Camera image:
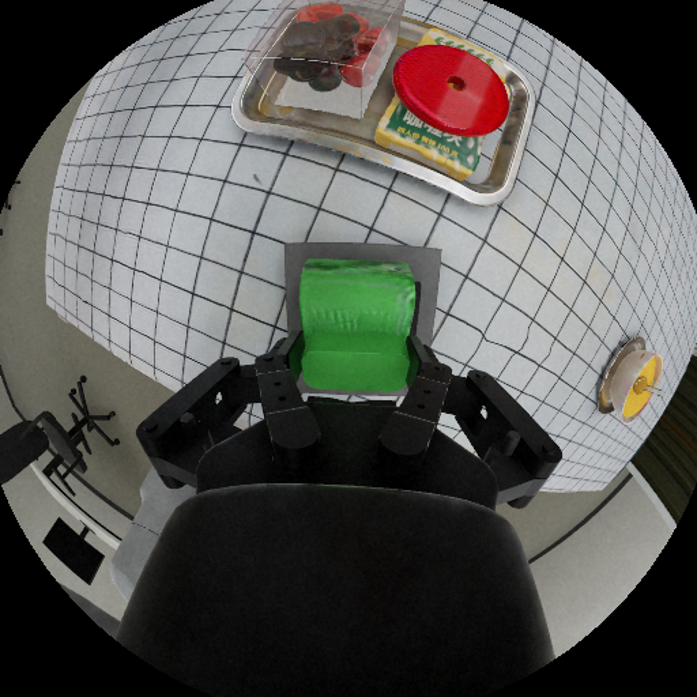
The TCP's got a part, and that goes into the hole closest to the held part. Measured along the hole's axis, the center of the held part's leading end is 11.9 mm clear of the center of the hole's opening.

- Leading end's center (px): [355, 302]
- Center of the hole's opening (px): [373, 323]
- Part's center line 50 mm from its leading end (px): [353, 345]
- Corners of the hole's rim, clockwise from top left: [328, 277], [421, 281], [412, 364], [328, 361]
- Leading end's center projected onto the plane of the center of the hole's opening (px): [355, 299]
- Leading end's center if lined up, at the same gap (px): [374, 328]
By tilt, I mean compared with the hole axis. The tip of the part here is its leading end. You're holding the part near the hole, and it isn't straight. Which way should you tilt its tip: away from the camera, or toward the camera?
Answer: away
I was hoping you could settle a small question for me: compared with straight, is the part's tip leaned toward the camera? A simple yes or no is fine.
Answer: Yes
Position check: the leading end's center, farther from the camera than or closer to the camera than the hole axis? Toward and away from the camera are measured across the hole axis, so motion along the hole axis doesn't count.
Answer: Closer
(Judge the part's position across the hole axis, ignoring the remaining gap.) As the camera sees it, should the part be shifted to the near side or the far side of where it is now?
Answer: the far side
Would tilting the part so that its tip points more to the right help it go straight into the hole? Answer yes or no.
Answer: no
